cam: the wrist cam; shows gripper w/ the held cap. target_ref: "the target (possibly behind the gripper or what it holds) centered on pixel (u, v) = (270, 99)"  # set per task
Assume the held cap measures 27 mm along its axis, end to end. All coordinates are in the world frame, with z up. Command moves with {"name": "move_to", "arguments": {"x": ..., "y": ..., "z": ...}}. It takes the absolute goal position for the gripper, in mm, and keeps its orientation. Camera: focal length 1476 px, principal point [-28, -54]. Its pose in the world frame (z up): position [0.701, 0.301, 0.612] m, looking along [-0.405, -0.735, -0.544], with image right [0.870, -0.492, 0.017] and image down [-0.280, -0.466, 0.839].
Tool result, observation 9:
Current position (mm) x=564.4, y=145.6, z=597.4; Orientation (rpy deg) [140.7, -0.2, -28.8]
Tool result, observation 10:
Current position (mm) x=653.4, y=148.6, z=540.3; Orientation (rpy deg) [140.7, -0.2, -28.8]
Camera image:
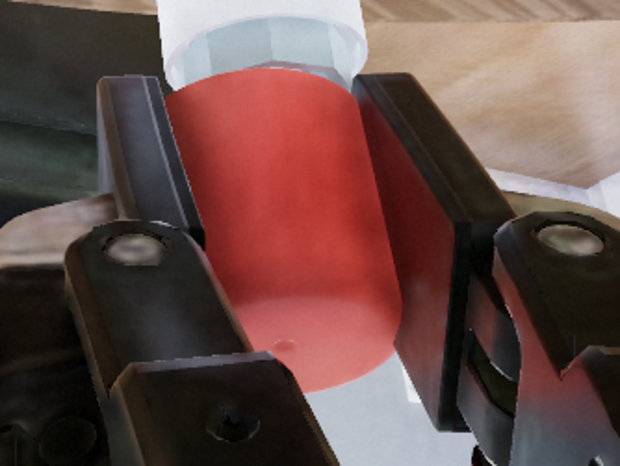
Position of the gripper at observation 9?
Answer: x=564.4, y=145.6, z=597.4
